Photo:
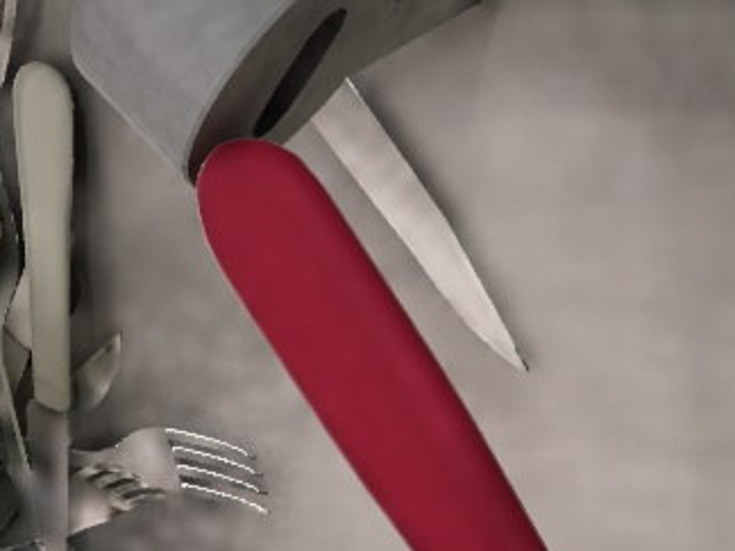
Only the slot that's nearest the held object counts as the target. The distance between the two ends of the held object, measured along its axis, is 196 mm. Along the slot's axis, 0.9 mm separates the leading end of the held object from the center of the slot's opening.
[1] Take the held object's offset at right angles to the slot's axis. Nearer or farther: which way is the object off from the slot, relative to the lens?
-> Nearer
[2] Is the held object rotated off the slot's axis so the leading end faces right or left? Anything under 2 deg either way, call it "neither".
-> Right
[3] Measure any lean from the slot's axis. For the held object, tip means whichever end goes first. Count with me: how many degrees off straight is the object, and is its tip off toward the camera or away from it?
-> 5 degrees, away from the camera.
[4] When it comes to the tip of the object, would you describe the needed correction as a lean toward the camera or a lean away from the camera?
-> Toward
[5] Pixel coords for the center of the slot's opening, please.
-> (297, 77)
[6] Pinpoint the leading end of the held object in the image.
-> (217, 150)
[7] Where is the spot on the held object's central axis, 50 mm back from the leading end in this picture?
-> (429, 476)
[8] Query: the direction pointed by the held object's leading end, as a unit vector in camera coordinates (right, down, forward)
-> [-0.54, -0.84, 0.05]
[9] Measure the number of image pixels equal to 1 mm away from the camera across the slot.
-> 2.3
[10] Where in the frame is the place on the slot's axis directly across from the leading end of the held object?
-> (301, 82)
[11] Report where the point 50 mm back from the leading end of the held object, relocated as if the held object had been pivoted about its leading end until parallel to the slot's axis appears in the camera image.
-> (486, 428)
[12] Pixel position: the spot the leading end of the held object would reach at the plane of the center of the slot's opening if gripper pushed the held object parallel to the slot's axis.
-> (212, 145)
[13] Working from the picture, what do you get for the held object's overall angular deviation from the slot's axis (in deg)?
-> 12 deg
